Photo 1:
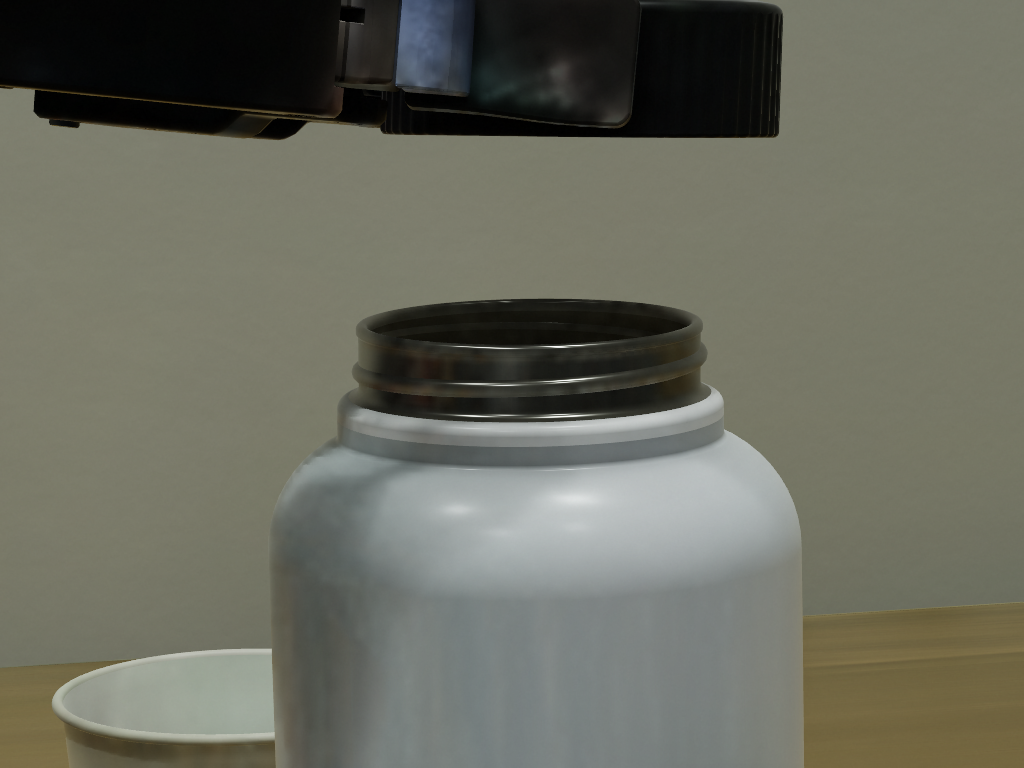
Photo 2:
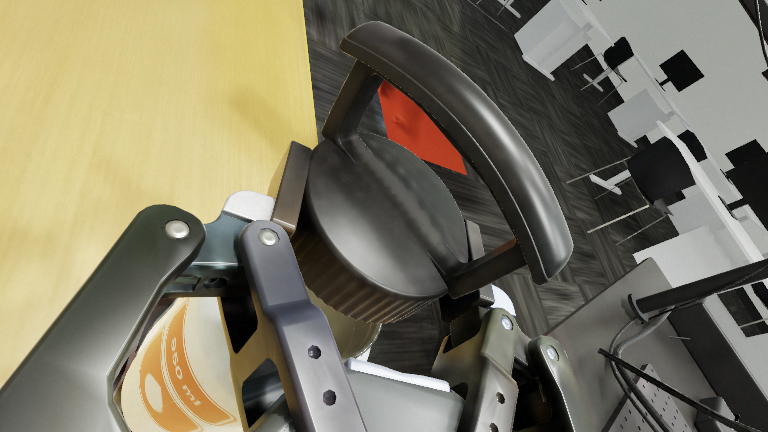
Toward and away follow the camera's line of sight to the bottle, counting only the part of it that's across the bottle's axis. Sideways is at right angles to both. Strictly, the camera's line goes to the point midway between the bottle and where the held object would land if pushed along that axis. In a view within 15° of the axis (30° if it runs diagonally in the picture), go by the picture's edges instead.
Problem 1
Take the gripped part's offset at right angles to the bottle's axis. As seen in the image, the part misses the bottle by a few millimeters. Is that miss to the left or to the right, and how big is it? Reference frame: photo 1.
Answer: To the right, 8.9 mm
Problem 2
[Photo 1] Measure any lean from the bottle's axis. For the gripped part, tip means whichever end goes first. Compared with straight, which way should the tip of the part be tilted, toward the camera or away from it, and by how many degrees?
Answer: Away from the camera, 5°
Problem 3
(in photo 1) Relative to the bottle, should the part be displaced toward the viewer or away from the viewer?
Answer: Toward the viewer
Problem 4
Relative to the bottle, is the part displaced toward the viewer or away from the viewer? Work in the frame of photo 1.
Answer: Away from the viewer
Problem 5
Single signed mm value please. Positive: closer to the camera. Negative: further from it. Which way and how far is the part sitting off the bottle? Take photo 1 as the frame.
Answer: -5.8
